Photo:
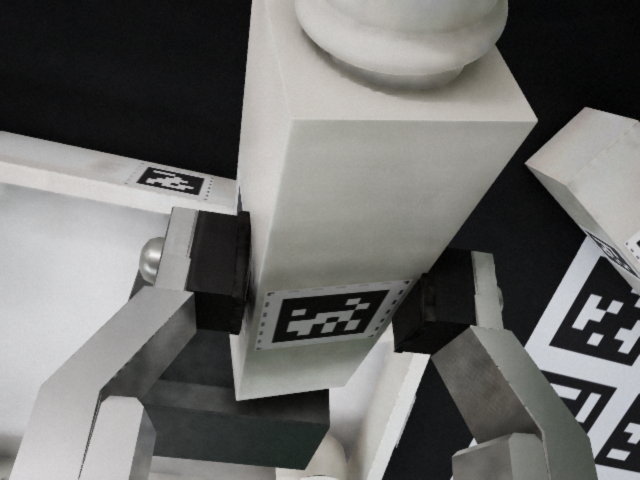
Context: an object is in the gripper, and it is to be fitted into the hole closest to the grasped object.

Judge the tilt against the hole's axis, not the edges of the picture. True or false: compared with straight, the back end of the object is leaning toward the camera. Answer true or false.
true
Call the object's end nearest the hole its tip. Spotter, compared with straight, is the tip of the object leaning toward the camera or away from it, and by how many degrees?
Away from the camera, 12.4°
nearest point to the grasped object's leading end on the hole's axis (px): (212, 315)
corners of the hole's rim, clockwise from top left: (163, 283), (267, 300), (259, 391), (137, 376)
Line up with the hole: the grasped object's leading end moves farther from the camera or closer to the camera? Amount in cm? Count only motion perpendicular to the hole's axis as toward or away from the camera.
0.26 cm farther
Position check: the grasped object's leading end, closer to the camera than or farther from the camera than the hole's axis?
closer
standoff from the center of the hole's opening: 0.95 cm
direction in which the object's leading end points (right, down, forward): [-0.19, 0.55, 0.82]
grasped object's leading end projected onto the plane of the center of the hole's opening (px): (277, 359)
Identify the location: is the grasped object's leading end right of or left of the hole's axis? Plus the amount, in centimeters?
2.15 cm right
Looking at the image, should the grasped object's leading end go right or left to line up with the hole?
left
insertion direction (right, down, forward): [-0.25, 0.70, 0.67]
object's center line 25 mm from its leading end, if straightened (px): (304, 285)
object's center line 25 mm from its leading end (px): (297, 301)
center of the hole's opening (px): (208, 334)
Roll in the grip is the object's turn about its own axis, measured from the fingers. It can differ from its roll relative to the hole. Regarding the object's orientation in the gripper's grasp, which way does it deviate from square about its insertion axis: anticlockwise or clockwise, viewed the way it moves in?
Anticlockwise
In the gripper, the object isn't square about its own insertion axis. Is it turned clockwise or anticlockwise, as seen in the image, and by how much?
anticlockwise, 13.1°
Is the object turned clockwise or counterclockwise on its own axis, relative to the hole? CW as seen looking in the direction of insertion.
counterclockwise
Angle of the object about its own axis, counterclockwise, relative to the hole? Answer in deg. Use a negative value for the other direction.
13.0
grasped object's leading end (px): (283, 341)
